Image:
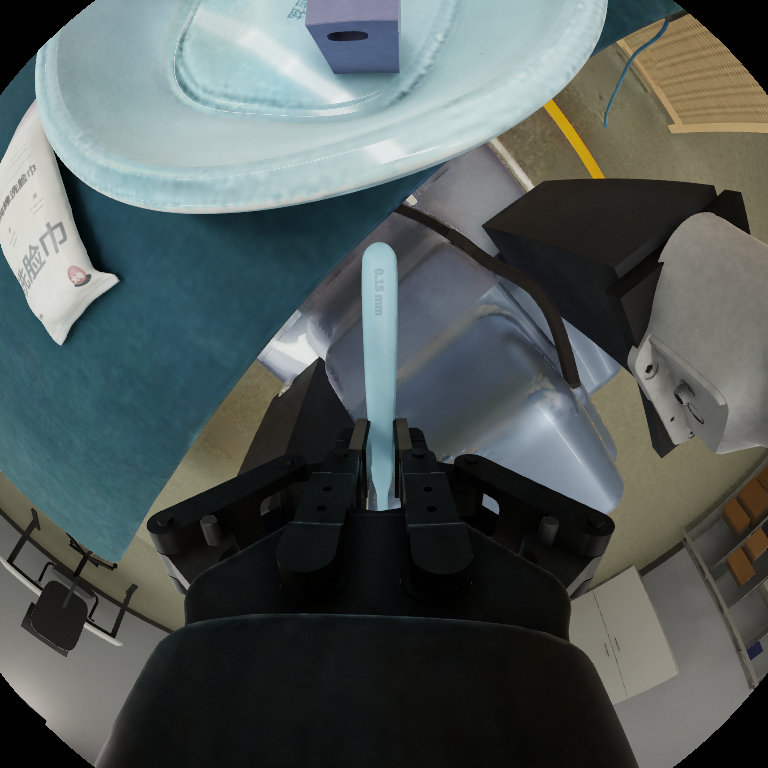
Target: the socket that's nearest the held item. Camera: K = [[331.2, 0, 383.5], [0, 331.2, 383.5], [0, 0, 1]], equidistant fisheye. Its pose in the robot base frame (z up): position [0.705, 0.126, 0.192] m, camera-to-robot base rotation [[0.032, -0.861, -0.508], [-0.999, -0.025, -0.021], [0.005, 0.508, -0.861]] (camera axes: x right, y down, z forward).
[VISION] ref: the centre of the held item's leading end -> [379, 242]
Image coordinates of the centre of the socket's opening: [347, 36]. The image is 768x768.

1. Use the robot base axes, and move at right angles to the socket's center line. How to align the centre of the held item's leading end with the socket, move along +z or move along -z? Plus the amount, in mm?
4.5 mm +z
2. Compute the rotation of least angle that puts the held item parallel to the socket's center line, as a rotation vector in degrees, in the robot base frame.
[0, -14, -1]
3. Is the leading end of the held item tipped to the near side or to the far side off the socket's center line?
far side
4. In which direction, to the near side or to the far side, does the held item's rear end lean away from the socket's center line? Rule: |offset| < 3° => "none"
near side
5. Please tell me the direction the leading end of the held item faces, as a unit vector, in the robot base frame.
[0.97, 0.01, -0.25]
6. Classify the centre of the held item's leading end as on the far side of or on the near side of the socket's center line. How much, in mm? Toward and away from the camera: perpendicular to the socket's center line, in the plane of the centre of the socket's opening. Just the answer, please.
3.5 mm to the far side
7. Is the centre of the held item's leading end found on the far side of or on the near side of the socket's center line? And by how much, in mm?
3.5 mm to the far side
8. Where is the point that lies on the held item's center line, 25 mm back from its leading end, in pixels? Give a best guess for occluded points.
[378, 299]
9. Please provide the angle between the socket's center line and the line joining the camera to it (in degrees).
60.5
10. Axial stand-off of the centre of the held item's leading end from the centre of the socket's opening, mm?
94.7 mm
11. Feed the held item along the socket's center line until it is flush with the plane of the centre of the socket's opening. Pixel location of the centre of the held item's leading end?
[386, 40]
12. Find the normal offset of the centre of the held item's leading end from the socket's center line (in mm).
16.5
